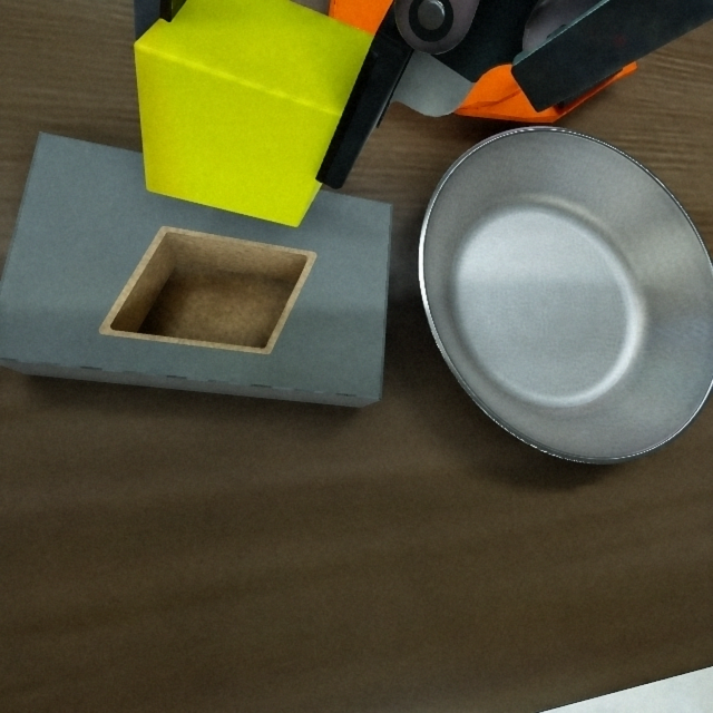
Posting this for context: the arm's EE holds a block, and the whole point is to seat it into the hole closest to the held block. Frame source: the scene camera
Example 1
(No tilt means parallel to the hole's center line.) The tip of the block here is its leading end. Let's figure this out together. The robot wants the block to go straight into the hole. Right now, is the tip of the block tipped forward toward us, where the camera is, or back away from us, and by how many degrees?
Forward toward us, 6.2 degrees.
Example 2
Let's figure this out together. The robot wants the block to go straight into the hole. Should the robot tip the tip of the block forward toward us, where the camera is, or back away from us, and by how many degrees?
Back away from us, 6.2 degrees.
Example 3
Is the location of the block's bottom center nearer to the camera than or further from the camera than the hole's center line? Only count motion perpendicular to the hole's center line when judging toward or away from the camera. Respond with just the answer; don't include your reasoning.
further
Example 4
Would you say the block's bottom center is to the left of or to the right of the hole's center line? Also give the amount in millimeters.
right, 10.3 mm
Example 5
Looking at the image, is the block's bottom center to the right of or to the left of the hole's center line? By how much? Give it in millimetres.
right, 10.3 mm
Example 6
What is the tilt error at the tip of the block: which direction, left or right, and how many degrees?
Left, 7.1°
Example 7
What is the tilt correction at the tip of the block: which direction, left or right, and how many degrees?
Right, 7.1°
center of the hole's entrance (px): (215, 290)
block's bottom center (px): (248, 175)
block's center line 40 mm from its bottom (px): (277, 42)
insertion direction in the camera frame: [-0.24, 0.20, 0.95]
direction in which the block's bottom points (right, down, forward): [-0.35, 0.31, 0.88]
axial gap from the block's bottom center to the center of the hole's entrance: 21.0 mm
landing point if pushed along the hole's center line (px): (247, 213)
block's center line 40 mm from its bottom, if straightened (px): (252, 55)
